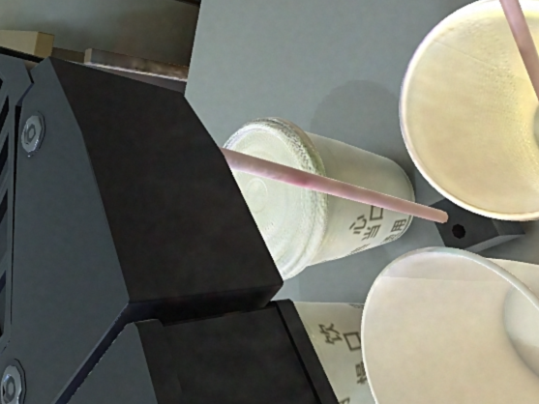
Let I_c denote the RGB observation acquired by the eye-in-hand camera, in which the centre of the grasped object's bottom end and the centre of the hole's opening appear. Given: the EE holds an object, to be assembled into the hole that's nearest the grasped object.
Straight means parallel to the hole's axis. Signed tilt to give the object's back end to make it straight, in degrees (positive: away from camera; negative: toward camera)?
+5.9°
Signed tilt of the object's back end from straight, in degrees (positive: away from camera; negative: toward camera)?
-5.9°
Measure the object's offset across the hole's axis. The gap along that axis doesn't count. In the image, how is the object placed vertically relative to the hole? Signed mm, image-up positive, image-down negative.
+7 mm
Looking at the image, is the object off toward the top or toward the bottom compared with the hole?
It's off toward the top of the image.
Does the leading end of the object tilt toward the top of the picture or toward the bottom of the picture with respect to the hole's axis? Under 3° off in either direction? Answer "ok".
down
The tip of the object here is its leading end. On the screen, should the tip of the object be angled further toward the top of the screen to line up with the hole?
Yes
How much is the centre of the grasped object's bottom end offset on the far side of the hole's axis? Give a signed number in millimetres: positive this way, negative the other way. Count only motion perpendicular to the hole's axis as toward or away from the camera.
-5
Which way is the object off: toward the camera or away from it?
Toward the camera, 5 mm.
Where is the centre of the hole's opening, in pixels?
(458, 231)
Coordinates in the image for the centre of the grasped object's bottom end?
(442, 216)
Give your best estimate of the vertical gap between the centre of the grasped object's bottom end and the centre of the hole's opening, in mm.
21 mm
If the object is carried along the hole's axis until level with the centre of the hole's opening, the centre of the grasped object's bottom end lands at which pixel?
(465, 216)
